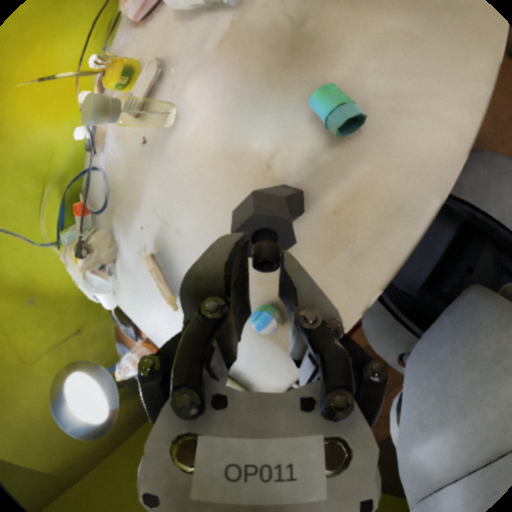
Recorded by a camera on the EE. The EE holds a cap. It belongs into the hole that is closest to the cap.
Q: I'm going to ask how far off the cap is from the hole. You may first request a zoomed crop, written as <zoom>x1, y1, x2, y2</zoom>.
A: <zoom>220, 190, 320, 290</zoom>
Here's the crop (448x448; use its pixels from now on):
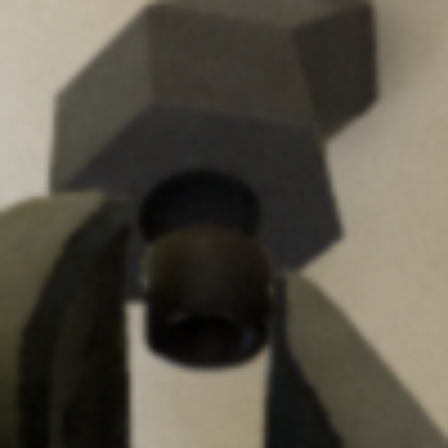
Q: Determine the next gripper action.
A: Tilt the cap's rear end 5° right and 7° toward the camera, pivoting on its leading end. Move the cap 5.0 mm away from the camera. Then push it straight in.
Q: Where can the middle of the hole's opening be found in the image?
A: (200, 218)
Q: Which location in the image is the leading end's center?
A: (207, 266)
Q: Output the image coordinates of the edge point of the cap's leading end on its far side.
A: (211, 305)
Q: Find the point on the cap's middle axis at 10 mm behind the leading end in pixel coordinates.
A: (205, 331)
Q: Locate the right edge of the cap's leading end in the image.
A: (273, 265)
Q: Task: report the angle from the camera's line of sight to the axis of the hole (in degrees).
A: 41°
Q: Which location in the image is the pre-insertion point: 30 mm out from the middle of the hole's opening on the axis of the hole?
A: (214, 385)
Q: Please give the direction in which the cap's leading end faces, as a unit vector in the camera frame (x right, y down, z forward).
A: [0.05, -0.80, 0.60]
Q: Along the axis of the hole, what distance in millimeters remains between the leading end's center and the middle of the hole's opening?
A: 14.8 mm
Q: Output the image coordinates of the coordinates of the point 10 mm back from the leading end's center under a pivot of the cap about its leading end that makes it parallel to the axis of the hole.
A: (212, 324)
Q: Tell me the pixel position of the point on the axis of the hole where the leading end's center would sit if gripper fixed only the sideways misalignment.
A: (206, 294)
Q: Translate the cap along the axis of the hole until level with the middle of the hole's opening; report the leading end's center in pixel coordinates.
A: (200, 190)
